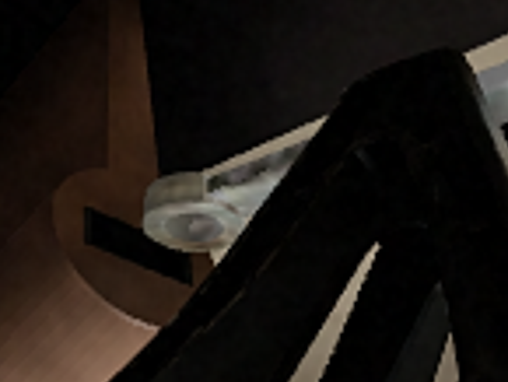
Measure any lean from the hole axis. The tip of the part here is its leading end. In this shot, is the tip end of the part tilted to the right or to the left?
It's tilted to the left.
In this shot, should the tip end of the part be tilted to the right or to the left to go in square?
It should be tilted to the right.
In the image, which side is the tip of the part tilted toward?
Left
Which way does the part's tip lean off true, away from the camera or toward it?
Away
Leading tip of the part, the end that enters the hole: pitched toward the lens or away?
Away
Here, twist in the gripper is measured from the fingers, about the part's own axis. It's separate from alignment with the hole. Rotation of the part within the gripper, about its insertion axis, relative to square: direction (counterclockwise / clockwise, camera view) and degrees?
counterclockwise, 14°
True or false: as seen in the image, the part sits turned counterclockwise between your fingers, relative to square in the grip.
True
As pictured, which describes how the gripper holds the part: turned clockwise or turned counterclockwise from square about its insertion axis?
It's held turned counterclockwise from square.
